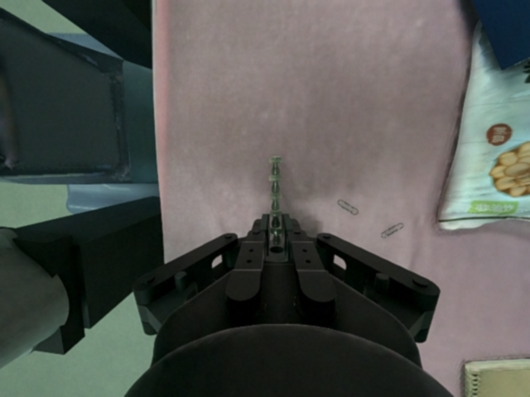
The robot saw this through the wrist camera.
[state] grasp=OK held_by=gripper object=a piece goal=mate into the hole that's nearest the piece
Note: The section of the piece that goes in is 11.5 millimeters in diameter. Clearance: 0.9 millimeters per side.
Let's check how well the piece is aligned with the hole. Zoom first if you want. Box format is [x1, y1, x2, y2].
[230, 200, 330, 300]
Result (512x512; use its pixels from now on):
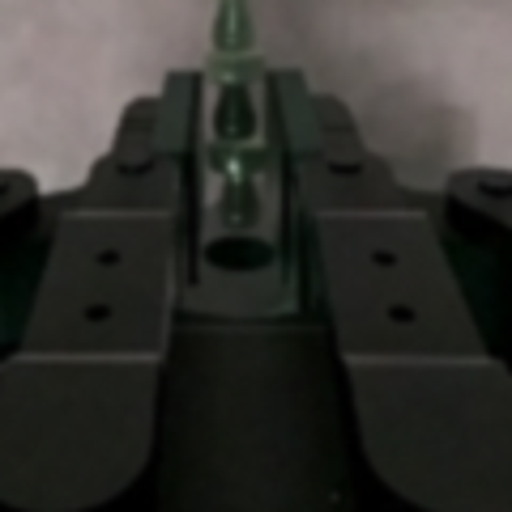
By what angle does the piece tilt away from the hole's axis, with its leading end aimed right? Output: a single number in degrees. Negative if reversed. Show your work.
Leading end at (239, 227)
30 mm back along its center line: (237, 65)
If it were straight, that would be at (238, 69)
The difference has a component of 0.8 px left
At about 5.62 px/mm, that's 0.8 / 5.62 = 0.1 mm
Its rear end leans asin(0.1 / 30) = 0° that way
Final answer: 0
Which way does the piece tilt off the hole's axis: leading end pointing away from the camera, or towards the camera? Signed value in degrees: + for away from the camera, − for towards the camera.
-7
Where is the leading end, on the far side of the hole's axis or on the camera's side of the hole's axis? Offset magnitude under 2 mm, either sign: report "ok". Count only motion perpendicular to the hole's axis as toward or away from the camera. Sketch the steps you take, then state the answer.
Leading end at (239, 227), hole at (239, 252)
Gap along the axis ≈ 3.1 mm
Pushed straight in, it lands at (239, 243)
Its miss has a component of 9.9 px away from the camera
Scale that way ≈ 2.57 px/mm
Offset = 9.9 / 2.57 = 3.9 mm
Final answer: far side
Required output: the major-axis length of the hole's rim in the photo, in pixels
75 px
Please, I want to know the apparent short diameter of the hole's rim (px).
35 px
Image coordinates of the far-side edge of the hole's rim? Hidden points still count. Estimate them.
(239, 235)
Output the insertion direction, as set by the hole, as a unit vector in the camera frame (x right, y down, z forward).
[0.02, 0.98, 0.18]
